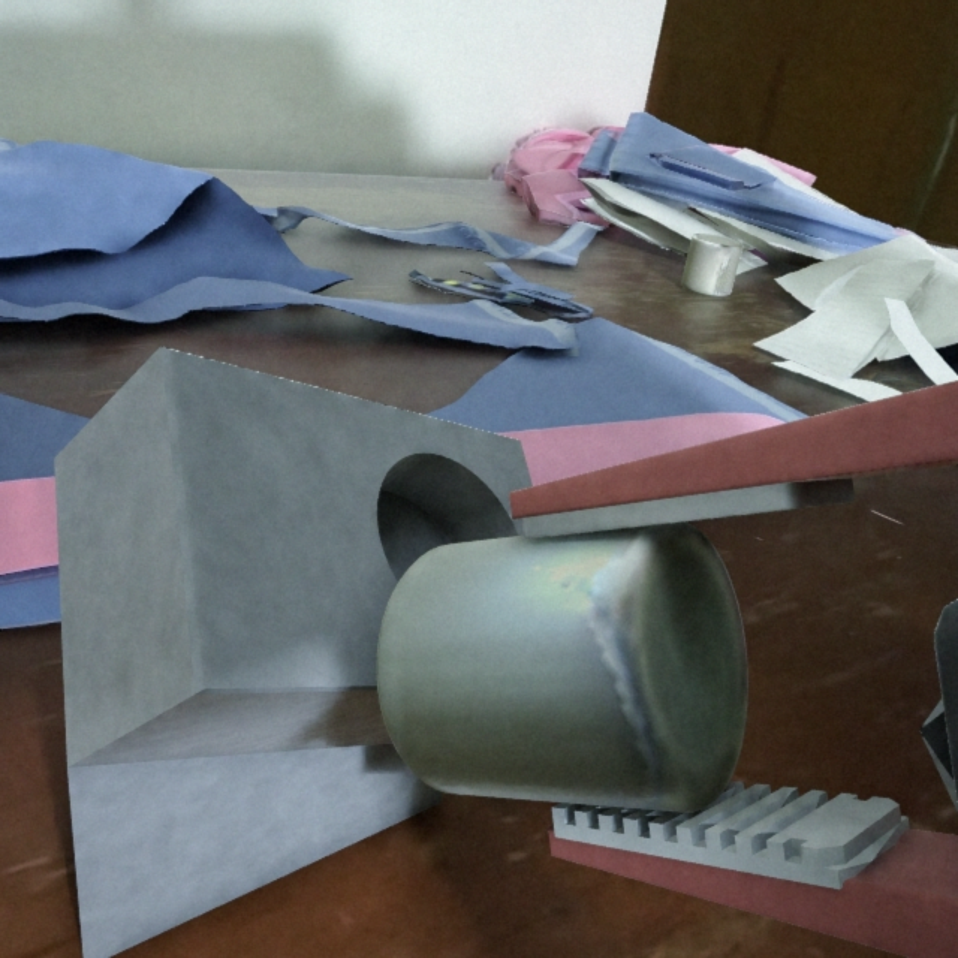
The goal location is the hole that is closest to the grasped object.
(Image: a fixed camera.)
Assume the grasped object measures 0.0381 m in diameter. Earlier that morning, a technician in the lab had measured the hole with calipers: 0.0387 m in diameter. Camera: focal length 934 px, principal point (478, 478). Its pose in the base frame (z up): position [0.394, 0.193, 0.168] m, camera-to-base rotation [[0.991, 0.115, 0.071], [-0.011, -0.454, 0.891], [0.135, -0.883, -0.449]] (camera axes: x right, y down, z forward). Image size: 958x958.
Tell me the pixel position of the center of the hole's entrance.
(457, 544)

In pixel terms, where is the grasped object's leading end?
(454, 665)

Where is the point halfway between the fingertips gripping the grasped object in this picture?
(576, 660)

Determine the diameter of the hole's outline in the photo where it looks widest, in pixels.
204 px

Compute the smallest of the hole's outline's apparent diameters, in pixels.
129 px

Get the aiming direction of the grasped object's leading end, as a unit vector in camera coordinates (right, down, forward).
[-0.80, 0.13, 0.59]

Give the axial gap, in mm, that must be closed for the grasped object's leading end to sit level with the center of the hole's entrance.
11.1 mm

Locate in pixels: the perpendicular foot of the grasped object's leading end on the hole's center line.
(497, 520)

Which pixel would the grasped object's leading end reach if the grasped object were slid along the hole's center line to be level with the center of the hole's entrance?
(409, 686)

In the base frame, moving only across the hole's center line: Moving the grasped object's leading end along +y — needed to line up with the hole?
yes

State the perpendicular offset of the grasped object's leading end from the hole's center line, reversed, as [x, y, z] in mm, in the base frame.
[6.5, 31.5, 9.3]

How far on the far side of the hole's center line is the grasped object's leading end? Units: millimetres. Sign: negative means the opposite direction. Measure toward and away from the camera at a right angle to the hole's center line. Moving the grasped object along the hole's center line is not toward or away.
-28.0

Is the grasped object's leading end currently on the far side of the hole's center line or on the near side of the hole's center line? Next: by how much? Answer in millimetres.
near side, 28.0 mm

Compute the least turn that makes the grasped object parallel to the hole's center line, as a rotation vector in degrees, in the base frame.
[-10, -15, 2]

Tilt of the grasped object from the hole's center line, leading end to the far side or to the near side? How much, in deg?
0°
